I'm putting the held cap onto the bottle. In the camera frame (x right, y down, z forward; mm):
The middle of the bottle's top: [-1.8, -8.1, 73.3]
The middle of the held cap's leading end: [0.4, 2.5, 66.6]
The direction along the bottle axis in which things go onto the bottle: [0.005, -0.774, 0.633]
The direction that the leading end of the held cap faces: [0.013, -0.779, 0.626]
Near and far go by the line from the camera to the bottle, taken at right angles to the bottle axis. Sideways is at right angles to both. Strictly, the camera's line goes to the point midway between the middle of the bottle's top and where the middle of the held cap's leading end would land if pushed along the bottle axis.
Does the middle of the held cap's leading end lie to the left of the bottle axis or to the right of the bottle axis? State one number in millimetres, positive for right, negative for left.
2.3
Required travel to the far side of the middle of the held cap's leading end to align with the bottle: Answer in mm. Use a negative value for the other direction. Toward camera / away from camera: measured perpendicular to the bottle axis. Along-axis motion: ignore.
-1.6
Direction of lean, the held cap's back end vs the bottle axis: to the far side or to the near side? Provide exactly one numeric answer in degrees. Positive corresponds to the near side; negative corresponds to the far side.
-1
